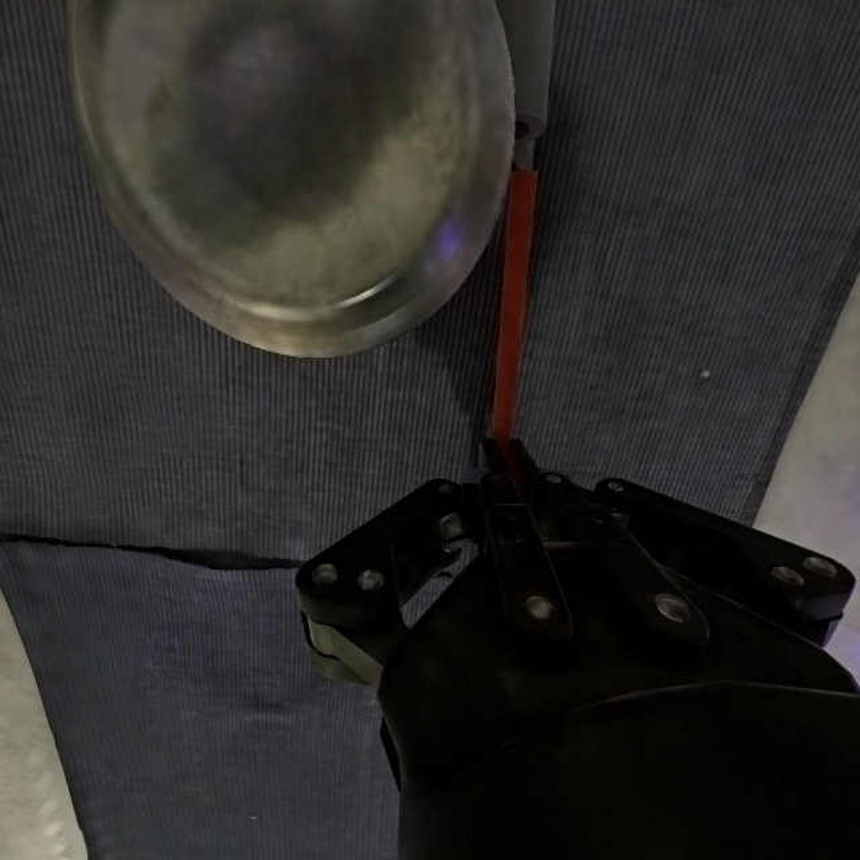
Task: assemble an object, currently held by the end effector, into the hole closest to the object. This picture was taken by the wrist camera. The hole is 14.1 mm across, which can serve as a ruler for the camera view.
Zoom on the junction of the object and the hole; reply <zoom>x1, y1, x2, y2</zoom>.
<zoom>430, 80, 590, 240</zoom>
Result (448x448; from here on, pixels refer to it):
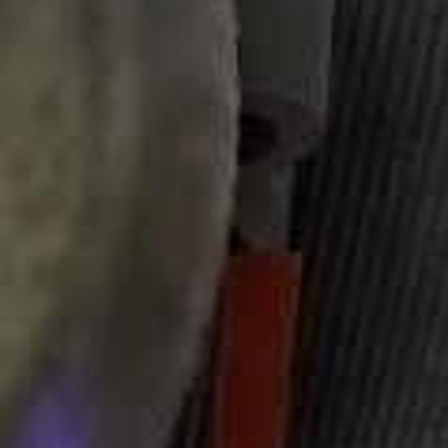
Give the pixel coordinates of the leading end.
[264, 259]
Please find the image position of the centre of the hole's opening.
[219, 142]
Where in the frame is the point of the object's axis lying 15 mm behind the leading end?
[252, 401]
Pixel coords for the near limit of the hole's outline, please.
[220, 113]
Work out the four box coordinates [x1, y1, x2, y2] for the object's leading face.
[229, 250, 300, 267]
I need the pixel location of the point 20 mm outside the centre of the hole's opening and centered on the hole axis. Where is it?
[209, 338]
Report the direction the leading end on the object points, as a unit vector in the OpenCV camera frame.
[0.00, -0.91, -0.41]
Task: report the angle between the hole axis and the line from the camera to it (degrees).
69°
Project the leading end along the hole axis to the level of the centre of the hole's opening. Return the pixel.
[271, 145]
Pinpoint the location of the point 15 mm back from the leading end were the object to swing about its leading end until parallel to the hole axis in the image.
[255, 398]
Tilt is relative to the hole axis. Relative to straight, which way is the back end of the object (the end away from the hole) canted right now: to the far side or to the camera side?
Far side
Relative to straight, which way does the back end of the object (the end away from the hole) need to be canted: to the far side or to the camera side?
Camera side
